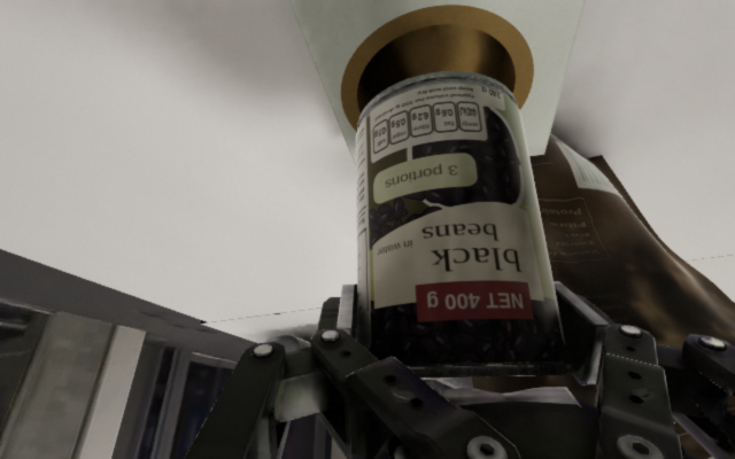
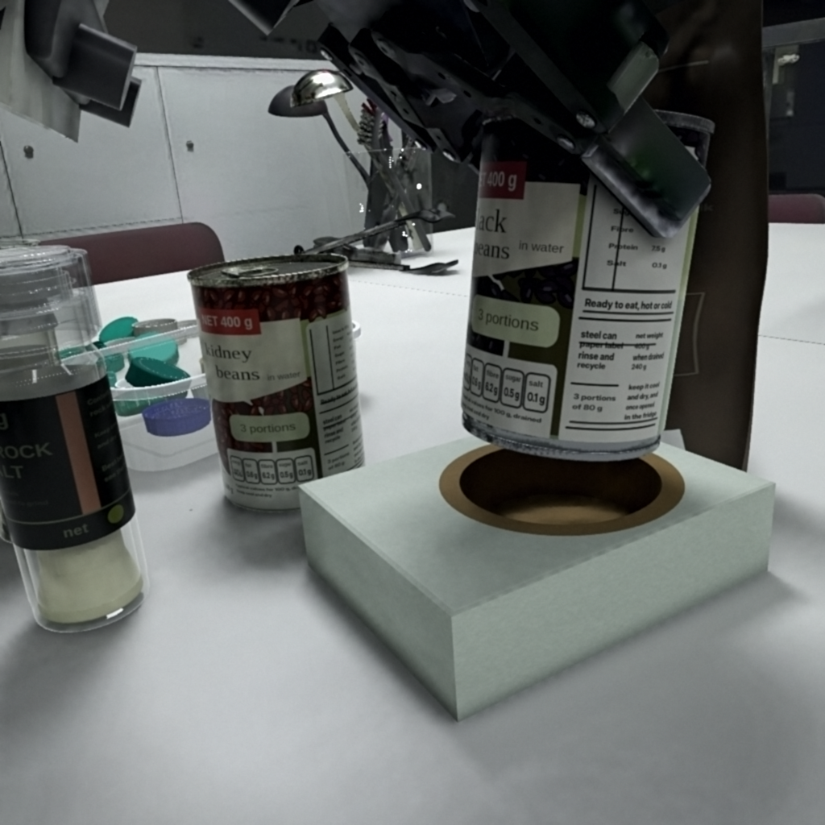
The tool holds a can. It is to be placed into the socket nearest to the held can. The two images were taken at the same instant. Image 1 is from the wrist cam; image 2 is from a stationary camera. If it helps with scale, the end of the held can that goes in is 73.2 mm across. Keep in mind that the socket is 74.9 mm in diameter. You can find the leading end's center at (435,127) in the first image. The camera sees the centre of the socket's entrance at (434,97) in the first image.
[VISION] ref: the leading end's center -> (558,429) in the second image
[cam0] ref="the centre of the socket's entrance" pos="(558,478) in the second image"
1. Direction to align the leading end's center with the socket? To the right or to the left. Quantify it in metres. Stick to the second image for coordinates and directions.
Left, 0.0002 m
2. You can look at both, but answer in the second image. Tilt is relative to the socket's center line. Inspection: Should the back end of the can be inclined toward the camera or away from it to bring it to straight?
The back end should be inclined 5.2° toward the camera.
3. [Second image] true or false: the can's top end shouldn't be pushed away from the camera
true
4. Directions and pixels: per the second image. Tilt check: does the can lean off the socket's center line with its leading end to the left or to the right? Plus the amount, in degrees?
Left, 6.8°
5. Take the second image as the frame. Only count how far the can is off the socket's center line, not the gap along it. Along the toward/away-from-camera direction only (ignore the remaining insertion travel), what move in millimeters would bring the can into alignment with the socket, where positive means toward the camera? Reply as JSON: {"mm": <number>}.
{"mm": -1.2}
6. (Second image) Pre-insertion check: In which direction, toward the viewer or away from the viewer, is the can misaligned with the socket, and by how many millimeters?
Toward the viewer, 1.2 mm
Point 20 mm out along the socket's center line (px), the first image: (437,128)
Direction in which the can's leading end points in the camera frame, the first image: [-0.02, -0.94, 0.35]
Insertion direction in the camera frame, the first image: [0.00, -0.88, 0.48]
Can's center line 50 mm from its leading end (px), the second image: (574,293)
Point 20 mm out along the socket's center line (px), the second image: (557,428)
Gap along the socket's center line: 0.0201 m
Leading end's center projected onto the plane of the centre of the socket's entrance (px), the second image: (558,479)
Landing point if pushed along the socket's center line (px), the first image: (431,96)
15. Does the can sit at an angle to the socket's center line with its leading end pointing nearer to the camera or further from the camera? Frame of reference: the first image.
Nearer
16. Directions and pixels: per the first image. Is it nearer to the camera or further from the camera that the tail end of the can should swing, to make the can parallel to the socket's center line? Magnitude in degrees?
Nearer, 8.5°
